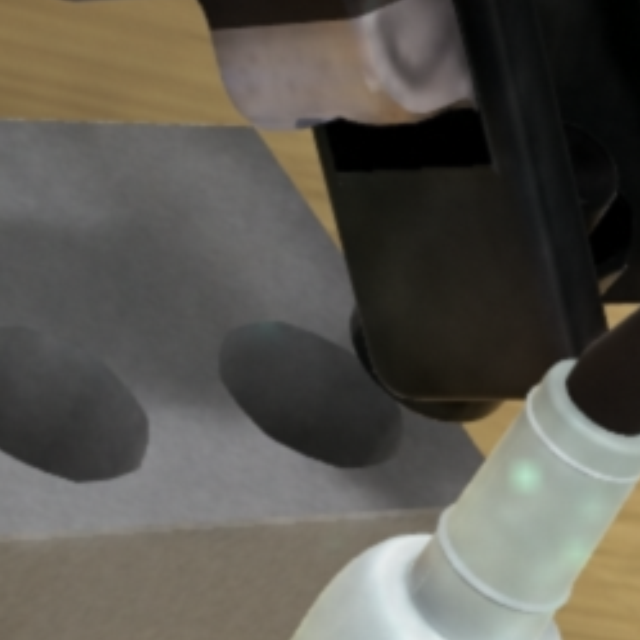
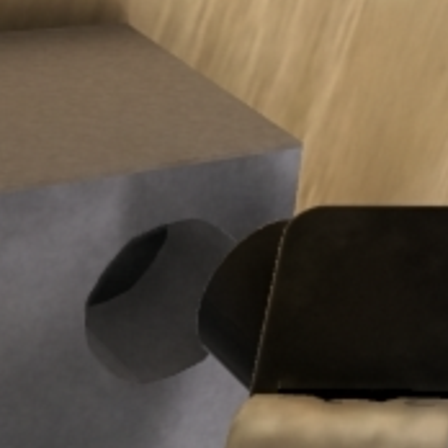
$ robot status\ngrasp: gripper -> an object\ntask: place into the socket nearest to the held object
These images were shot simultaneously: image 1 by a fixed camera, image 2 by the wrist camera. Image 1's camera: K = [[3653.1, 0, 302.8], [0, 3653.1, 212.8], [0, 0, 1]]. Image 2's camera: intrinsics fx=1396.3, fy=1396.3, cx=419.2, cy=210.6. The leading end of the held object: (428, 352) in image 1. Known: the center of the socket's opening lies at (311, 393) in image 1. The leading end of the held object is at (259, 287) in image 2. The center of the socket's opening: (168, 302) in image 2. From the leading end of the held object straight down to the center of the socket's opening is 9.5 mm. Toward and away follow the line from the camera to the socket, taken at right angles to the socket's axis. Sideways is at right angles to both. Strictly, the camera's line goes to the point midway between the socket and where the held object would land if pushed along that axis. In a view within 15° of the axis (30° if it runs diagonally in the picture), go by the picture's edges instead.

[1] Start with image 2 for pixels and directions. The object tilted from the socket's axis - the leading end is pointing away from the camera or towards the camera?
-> towards
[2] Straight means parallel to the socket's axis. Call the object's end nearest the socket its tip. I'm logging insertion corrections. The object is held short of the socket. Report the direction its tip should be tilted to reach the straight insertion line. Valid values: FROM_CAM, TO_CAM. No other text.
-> FROM_CAM
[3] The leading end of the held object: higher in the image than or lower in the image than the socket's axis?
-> higher
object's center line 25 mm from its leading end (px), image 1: (555, 180)
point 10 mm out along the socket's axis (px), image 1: (360, 315)
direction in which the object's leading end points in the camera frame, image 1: [-0.42, 0.62, 0.66]
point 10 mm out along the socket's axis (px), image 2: (218, 349)
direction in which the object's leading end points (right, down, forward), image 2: [-0.70, -0.49, 0.52]
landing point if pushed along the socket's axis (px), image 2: (210, 246)
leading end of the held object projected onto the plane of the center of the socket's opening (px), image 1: (381, 426)
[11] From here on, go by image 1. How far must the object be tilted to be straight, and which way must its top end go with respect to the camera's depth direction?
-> 10.6 degrees, top end away from the camera
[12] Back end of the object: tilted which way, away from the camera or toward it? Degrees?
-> Toward the camera, 10.6°
